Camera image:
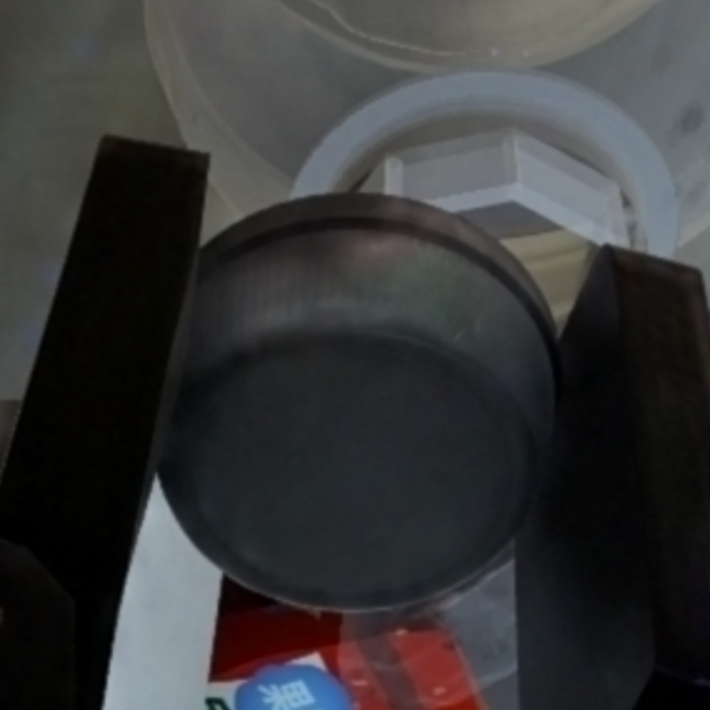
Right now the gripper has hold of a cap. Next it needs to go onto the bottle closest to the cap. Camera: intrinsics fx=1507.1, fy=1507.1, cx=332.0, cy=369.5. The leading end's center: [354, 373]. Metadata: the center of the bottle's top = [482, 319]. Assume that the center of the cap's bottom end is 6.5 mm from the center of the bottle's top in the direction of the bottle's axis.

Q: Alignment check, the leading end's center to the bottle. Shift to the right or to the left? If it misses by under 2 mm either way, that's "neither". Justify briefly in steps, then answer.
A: Leading end at [354, 373], bottle at [482, 319]
Gap along the axis ≈ 6.5 mm
Pushed straight on, it lands at [357, 316]
Its miss has a component of 125.5 px to the left
Scale that way ≈ 13.4 px/mm
Offset = 125.5 / 13.4 = 9.4 mm
Answer: right

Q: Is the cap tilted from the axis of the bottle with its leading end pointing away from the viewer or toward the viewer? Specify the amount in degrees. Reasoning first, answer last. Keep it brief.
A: Leading end at [354, 373]
10 mm back along its center line: [350, 464]
If it were straight, that would be at [348, 473]
The difference has a component of 8.7 px toward the viewer
At about 10.57 px/mm, that's 8.7 / 10.57 = 0.8 mm
Its rear end leans asin(0.8 / 10) = 5° that way, so its leading end points away from the viewer
Answer: 5° away

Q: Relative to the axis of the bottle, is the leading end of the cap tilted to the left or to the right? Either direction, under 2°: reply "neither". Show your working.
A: Leading end at [354, 373]
10 mm back along its center line: [350, 464]
If it were straight, that would be at [348, 473]
The difference has a component of 2.2 px to the right
At about 15.01 px/mm, that's 2.2 / 15.01 = 0.1 mm
Its rear end leans asin(0.1 / 10) = 1° that way, so its leading end points to the left
Answer: neither

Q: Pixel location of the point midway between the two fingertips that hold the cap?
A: [368, 303]

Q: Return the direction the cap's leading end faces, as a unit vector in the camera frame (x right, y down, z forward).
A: [0.03, -0.60, 0.80]

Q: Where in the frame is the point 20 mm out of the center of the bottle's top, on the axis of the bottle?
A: [491, 517]
